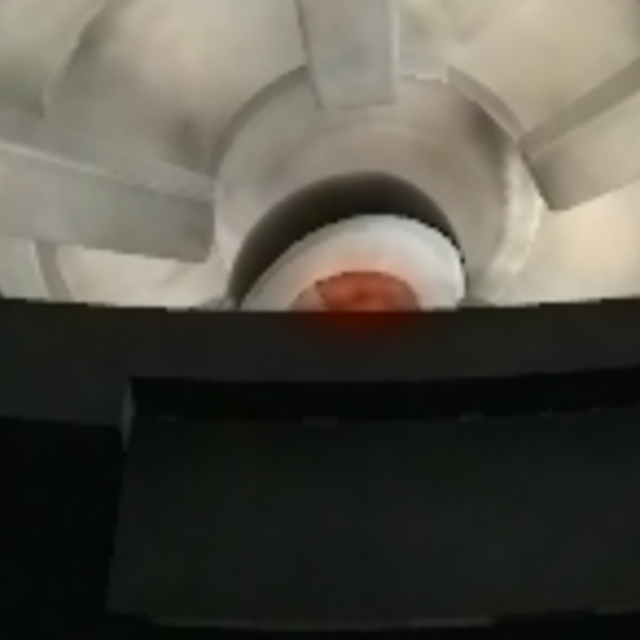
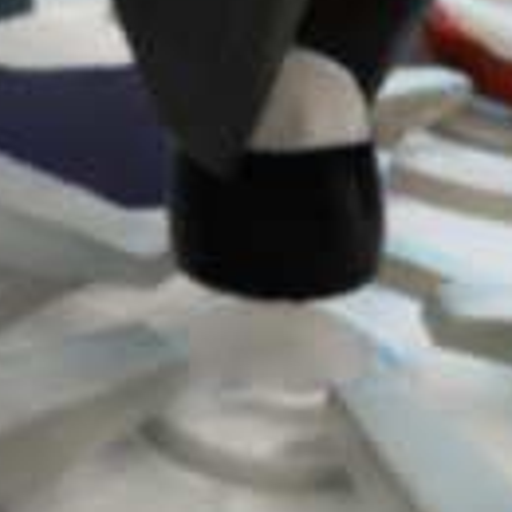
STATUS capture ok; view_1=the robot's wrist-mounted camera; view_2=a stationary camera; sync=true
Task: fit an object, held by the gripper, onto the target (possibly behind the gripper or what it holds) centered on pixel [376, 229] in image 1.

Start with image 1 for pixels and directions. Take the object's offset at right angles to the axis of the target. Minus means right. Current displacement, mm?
5.8 mm
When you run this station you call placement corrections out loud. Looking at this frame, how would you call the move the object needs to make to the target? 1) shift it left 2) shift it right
2
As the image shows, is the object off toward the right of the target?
No
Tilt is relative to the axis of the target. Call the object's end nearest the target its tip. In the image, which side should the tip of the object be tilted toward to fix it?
Right
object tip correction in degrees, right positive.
4
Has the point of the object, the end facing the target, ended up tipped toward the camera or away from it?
Away from it
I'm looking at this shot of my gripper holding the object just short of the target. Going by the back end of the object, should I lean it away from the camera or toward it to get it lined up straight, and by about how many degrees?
Away from the camera, 9°
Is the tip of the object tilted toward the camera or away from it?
away
